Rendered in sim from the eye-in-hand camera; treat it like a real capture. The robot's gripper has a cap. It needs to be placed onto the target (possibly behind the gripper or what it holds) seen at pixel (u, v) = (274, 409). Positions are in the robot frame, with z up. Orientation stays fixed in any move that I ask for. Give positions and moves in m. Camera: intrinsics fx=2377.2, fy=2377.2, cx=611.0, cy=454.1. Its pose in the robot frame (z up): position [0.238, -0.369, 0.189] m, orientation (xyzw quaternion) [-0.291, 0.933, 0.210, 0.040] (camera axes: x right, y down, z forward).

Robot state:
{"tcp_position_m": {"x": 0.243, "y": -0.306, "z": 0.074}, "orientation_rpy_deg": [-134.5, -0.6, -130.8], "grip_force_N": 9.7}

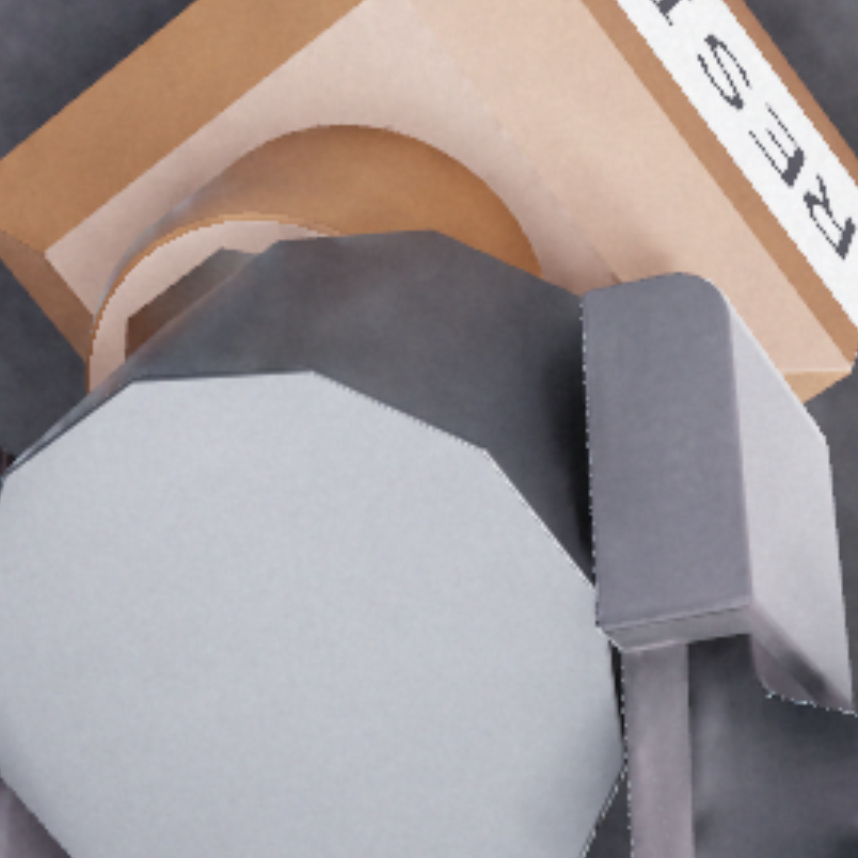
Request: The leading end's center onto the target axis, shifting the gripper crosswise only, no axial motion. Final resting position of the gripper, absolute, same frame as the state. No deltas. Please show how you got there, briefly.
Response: Now at {"x": 0.243, "y": -0.306, "z": 0.074}
Move by {"x": 0.010, "y": 0.001, "z": 0.000}
x: 0.243 + 0.010 = 0.253
y: -0.306 + 0.001 = -0.305
z: 0.074 + 0.000 = 0.074
=> {"x": 0.253, "y": -0.305, "z": 0.074}
